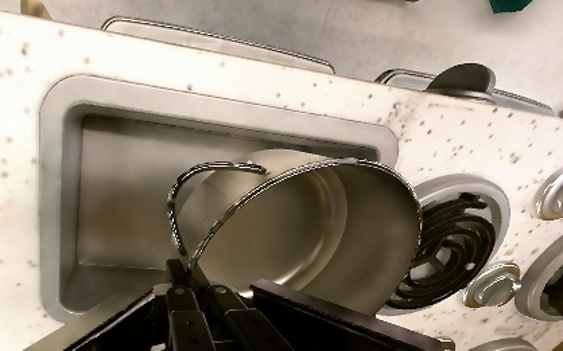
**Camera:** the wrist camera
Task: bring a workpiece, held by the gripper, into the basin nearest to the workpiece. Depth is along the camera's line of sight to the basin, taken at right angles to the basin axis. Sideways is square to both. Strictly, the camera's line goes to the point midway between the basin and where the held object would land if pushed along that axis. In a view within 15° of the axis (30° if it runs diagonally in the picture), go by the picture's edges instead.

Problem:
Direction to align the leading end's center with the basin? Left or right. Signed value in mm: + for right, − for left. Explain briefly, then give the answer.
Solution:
Leading end at (249, 233), basin at (208, 238)
Gap along the axis ≈ 19.9 mm
Pushed straight in, it lands at (238, 223)
Its miss has a component of 31.9 px right
Scale that way ≈ 1.35 px/mm
Offset = 31.9 / 1.35 = 23.6 mm
=> -23.6
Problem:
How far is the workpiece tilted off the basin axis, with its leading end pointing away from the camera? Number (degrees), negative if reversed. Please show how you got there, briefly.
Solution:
Leading end at (249, 233)
50 mm back along its center line: (288, 271)
If it were straight, that would be at (287, 269)
The difference has a component of 2.1 px away from the camera
At about 1.32 px/mm, that's 2.1 / 1.32 = 1.6 mm
Its back end leans asin(1.6 / 50) = 2° that way, so its leading end points towards the camera
=> -2
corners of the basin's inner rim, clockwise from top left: (63, 99), (386, 150), (297, 323), (58, 313)
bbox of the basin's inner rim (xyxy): [58, 99, 386, 323]
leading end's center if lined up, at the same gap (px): (217, 250)
